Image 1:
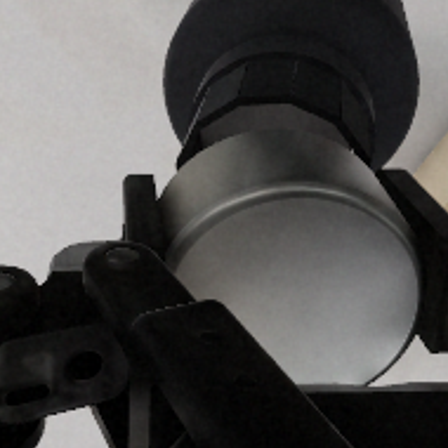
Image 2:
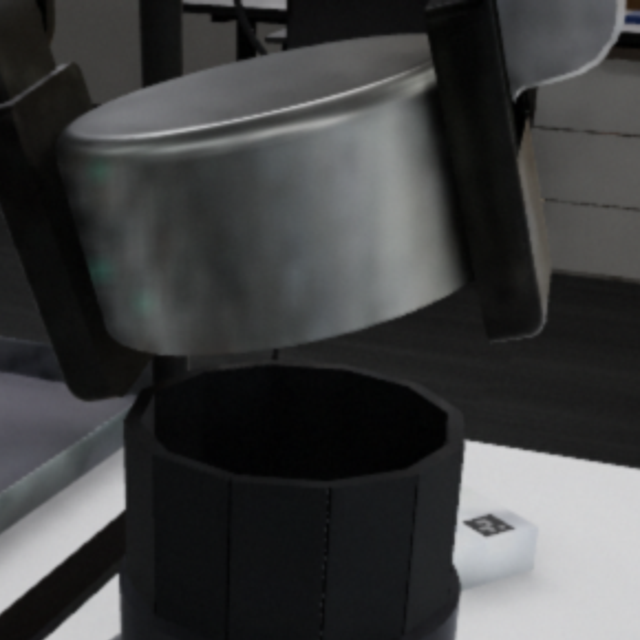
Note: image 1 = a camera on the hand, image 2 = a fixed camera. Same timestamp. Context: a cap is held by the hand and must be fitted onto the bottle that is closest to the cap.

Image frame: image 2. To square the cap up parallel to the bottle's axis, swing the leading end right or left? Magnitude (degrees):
Left, 14°
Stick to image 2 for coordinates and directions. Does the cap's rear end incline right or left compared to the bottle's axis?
Left
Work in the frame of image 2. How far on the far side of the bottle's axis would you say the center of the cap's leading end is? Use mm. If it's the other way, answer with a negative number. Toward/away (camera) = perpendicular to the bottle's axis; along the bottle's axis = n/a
+3.8
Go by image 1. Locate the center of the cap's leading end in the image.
(268, 240)
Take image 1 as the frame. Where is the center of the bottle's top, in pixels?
(271, 184)
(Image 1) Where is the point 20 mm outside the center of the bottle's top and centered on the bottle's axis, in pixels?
(264, 233)
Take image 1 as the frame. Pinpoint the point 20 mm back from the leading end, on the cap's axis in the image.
(286, 295)
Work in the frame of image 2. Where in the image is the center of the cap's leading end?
(300, 279)
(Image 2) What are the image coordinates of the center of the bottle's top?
(296, 415)
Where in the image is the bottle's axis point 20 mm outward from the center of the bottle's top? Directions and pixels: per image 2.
(301, 261)
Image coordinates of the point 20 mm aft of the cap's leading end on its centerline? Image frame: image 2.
(266, 117)
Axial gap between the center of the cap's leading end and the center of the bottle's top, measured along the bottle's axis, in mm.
16.8 mm
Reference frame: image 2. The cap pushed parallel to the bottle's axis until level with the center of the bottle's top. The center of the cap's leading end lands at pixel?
(296, 404)
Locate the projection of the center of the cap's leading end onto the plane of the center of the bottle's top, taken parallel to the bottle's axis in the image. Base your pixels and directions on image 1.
(274, 199)
